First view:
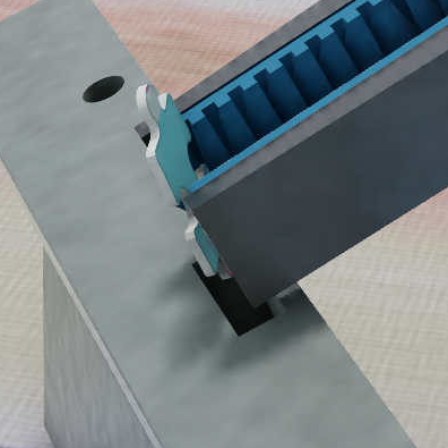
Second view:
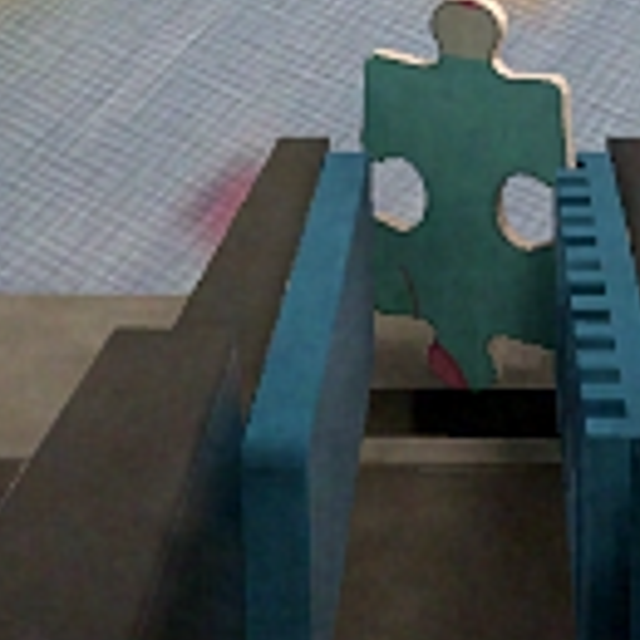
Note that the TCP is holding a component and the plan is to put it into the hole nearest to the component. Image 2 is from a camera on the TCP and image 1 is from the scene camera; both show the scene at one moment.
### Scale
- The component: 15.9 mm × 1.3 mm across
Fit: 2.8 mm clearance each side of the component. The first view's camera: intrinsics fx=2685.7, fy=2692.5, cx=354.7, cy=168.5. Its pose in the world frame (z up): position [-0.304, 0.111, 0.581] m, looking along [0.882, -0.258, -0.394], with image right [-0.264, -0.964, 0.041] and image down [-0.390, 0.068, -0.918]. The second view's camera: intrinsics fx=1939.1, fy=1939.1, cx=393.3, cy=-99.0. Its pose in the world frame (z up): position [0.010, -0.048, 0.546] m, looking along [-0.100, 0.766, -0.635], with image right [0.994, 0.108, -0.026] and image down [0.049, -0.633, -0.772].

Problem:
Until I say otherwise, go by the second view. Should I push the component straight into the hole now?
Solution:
Not yet. Twist the component 24° counterclockwise, as seen from its back end. Then guide it straight in.
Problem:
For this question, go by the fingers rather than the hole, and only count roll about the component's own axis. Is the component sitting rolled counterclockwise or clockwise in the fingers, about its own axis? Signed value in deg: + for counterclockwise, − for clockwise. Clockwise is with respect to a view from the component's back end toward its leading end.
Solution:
-24
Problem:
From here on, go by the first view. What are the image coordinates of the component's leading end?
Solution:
[231, 272]
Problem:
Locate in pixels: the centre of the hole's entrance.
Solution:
[237, 286]
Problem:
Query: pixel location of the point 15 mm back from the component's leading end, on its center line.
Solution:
[186, 181]
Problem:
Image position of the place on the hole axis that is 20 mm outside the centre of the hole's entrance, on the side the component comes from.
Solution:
[178, 164]
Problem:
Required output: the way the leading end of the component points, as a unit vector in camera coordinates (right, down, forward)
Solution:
[0.36, 0.79, 0.50]
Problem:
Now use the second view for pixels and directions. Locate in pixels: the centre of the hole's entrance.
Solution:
[460, 412]
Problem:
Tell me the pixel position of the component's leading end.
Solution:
[465, 386]
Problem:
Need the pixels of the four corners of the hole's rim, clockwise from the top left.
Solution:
[314, 386], [608, 389], [613, 439], [306, 435]
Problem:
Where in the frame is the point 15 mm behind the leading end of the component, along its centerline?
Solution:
[464, 191]
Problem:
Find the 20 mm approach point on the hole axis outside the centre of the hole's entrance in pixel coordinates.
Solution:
[458, 153]
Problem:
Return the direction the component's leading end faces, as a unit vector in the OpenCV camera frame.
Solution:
[0.01, 0.97, 0.25]
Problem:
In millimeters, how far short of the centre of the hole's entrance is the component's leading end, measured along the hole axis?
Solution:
2.1 mm
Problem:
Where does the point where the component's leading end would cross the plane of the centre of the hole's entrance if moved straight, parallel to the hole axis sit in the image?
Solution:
[465, 413]
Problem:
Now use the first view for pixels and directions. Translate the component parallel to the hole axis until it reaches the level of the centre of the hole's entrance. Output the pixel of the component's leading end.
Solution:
[237, 285]
